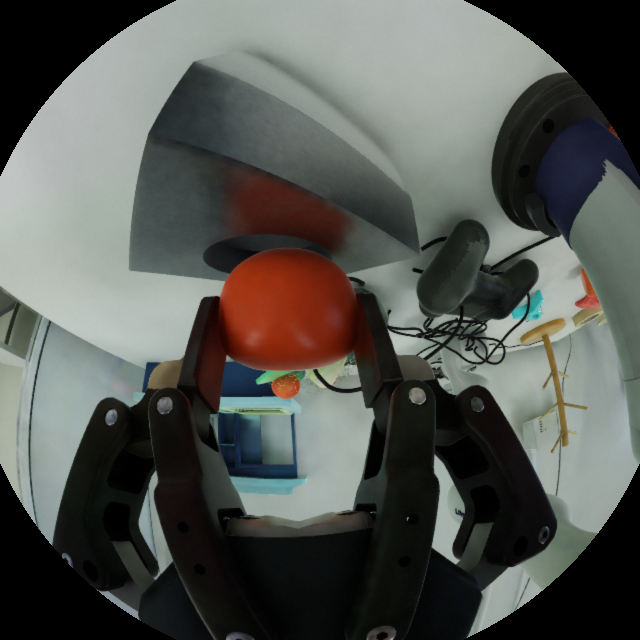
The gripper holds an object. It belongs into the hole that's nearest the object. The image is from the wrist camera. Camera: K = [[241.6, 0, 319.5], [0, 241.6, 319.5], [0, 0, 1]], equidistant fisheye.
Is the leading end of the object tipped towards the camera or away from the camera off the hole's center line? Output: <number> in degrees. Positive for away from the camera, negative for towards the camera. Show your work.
If it were straight, the object would be seen about 71° from end-on
It's seen about 72° from end-on
Its rear end leans 72 - 71 = 1° away from the camera, so its leading end points towards the camera
Answer: -1
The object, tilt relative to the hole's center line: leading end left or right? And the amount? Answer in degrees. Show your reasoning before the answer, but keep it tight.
Leading end at [287, 260]
30 mm back along its center line: [288, 332]
If it were straight, that would be at [287, 332]
The difference has a component of 0.6 px right
At about 2.48 px/mm, that's 0.6 / 2.48 = 0.2 mm
Its rear end leans asin(0.2 / 30) = 0° that way
Answer: 0°
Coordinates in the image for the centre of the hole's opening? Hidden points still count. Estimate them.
[267, 261]
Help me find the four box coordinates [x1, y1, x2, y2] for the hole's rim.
[203, 234, 332, 277]
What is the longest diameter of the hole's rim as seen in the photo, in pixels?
130
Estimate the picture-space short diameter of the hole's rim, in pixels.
43
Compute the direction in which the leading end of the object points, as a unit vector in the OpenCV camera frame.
[-0.03, -1.00, 0.07]
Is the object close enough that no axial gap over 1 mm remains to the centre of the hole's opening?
Yes
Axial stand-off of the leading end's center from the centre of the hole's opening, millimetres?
0.7 mm
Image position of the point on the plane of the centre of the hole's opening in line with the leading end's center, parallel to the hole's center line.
[287, 258]
